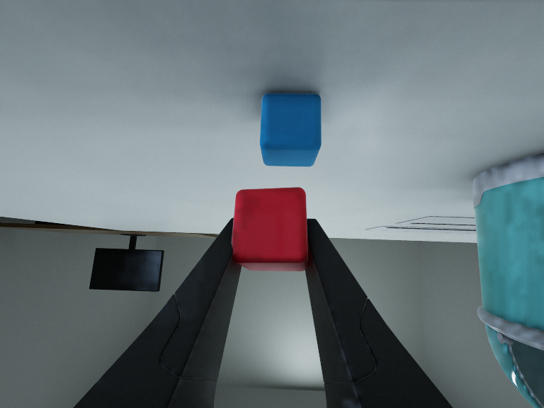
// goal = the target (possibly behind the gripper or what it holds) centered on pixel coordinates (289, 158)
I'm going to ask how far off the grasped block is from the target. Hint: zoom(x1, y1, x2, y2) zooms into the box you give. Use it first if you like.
zoom(150, 70, 380, 300)
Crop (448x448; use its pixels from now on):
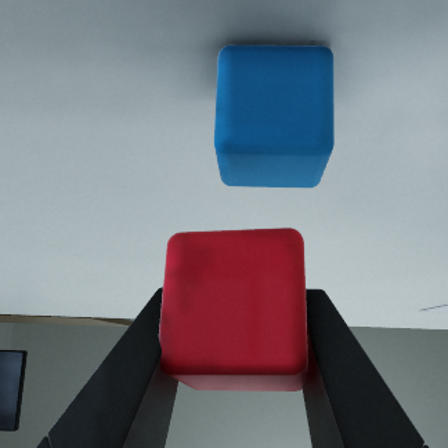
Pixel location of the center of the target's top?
(271, 172)
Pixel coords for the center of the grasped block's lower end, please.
(242, 253)
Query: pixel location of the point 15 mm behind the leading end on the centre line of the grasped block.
(240, 325)
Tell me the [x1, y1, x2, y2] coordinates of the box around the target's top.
[215, 150, 333, 190]
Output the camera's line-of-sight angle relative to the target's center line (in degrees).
69
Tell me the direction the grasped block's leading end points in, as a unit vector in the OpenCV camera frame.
[0.03, -0.93, 0.38]
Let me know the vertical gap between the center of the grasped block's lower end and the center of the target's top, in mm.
22.9
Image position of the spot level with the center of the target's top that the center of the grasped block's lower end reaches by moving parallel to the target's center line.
(245, 148)
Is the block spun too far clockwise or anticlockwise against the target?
anticlockwise
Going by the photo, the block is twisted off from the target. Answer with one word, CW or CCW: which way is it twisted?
CCW
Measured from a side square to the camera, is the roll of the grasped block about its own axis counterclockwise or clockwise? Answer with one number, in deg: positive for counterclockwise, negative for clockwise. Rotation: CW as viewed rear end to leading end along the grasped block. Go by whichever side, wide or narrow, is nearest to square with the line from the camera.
+8
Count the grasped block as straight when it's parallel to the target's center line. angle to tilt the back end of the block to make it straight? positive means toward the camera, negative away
-12°
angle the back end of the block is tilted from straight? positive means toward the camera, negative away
+12°
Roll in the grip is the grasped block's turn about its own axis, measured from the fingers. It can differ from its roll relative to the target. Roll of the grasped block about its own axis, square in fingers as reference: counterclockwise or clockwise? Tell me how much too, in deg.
7° counterclockwise
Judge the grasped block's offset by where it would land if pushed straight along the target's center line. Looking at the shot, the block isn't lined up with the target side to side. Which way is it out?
Left
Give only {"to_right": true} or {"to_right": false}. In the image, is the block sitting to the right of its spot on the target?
{"to_right": false}
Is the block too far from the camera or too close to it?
Too close to the camera, by 13.7 mm.
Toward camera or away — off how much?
13.7 mm toward the camera.
